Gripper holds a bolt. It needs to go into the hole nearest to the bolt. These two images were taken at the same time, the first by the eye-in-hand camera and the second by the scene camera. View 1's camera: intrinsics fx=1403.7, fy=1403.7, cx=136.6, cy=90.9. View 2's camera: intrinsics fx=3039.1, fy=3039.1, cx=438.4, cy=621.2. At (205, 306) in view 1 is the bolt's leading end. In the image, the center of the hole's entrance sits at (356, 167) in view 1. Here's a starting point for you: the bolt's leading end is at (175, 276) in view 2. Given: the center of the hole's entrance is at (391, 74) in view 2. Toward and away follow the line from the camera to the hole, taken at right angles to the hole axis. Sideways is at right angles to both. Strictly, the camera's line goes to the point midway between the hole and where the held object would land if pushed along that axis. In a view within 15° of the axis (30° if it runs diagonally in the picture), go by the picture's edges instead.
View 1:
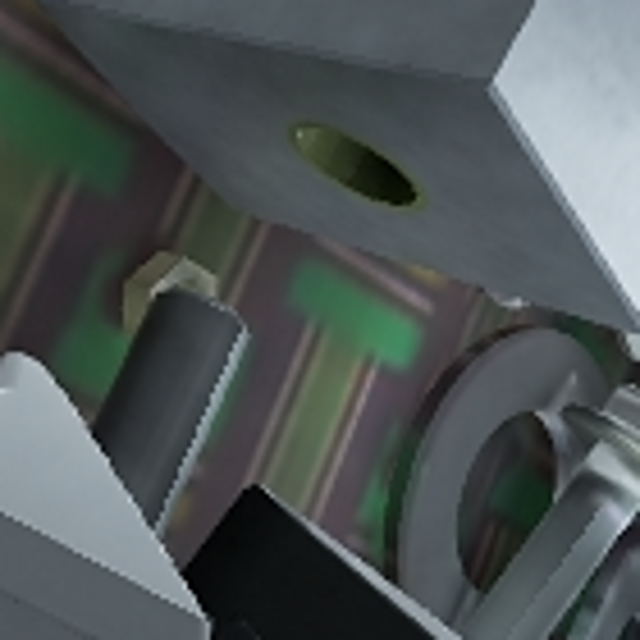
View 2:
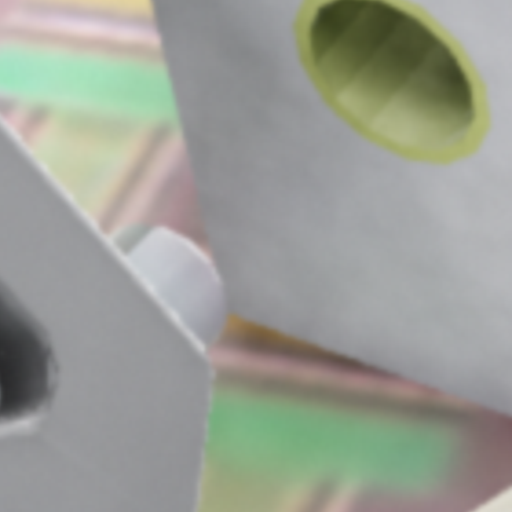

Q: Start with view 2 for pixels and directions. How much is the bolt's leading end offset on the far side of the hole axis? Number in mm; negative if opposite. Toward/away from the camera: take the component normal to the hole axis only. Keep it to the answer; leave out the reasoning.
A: 6
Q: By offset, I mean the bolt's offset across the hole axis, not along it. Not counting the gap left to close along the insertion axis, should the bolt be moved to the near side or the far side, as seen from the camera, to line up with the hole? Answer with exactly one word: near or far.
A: near
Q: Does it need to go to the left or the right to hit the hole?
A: right
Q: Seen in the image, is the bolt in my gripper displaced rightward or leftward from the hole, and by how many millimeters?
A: Leftward, 2 mm
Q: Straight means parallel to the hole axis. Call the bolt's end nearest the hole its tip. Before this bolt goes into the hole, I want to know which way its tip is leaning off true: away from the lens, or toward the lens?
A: Away from the lens
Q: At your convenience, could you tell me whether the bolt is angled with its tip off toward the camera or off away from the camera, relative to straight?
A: Away
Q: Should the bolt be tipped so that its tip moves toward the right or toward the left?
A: Its tip should move toward the left.
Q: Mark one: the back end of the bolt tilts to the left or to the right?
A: left
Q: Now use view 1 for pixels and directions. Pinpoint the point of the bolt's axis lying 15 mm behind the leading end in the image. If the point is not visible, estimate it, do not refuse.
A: (142, 446)
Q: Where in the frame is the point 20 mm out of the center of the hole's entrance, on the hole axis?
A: (262, 332)
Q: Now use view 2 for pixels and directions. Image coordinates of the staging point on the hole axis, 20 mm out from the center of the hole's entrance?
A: (241, 254)
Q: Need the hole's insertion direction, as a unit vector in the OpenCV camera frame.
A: [0.51, -0.71, 0.49]
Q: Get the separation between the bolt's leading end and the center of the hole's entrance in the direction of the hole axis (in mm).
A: 21 mm
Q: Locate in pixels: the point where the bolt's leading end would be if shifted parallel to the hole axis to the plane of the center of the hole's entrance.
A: (334, 88)
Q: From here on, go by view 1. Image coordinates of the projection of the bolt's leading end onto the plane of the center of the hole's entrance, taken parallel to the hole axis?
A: (307, 132)
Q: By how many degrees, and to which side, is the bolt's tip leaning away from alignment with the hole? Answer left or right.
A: 6 degrees, left
